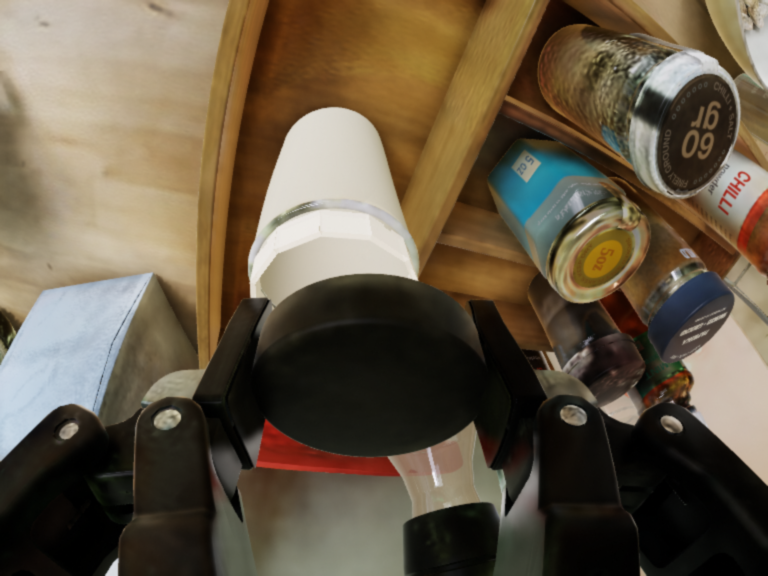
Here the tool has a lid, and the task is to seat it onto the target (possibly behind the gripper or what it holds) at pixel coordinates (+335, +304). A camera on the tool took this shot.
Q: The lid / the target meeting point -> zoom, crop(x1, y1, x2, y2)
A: crop(220, 120, 640, 540)
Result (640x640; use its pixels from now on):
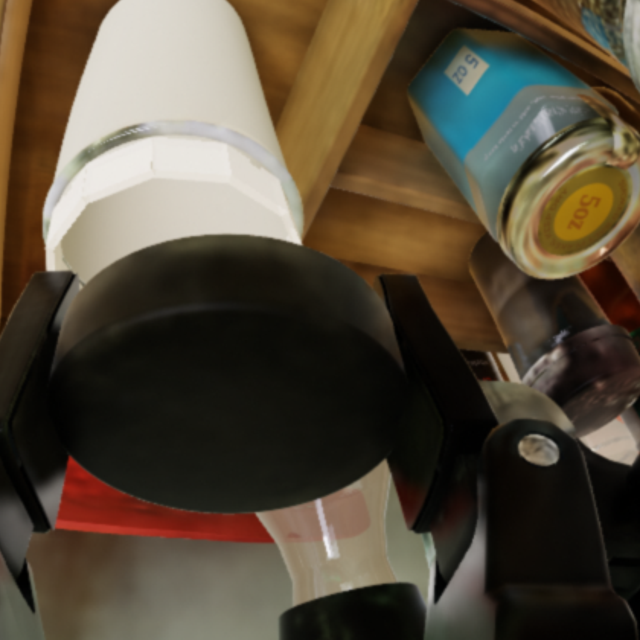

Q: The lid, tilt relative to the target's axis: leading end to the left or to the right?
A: right

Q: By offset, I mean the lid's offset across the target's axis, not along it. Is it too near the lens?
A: No

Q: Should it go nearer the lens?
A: Yes

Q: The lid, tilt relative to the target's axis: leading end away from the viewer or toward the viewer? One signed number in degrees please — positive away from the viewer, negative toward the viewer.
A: 3

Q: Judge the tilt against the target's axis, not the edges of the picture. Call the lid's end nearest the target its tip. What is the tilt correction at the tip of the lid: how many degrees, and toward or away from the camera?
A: 3° toward the camera

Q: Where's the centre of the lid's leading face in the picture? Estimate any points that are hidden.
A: (227,365)

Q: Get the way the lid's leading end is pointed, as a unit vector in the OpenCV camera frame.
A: [-0.04, -0.63, 0.78]

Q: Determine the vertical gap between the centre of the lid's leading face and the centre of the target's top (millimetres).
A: 17.0

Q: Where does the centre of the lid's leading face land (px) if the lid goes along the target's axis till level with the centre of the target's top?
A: (216,286)
